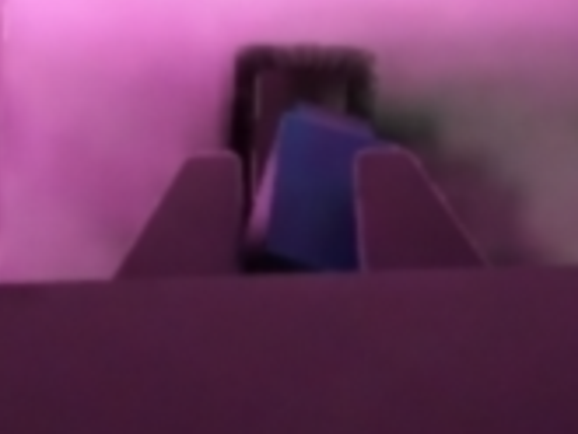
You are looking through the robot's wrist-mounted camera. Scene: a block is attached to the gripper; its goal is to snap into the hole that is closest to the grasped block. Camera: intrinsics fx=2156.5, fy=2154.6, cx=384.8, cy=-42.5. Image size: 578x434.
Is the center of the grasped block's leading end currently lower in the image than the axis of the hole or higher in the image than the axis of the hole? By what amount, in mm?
Lower, 1.8 mm
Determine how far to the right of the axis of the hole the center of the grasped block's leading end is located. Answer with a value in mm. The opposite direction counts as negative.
0.3
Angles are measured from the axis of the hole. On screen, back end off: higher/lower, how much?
Lower, 6°
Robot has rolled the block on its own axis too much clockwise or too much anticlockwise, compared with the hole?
clockwise
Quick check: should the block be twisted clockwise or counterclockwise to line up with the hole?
counterclockwise
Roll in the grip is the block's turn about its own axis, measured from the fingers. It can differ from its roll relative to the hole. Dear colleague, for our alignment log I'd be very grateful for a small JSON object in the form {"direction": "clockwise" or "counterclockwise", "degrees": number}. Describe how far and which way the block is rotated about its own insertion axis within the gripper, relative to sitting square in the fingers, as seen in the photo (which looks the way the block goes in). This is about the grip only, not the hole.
{"direction": "clockwise", "degrees": 19}
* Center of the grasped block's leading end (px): (300, 212)
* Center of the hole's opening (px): (297, 187)
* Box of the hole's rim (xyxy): [246, 69, 348, 303]
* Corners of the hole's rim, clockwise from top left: (256, 69), (348, 73), (337, 303), (246, 299)
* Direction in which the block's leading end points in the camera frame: [-0.04, -0.20, 0.98]
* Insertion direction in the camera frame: [-0.03, -0.10, 0.99]
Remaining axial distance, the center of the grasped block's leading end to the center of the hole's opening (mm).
Can't tell exactly from nearly end-on: probably 0 to 16 mm. A look from the side would help.
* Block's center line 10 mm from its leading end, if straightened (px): (299, 241)
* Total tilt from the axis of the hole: 6°
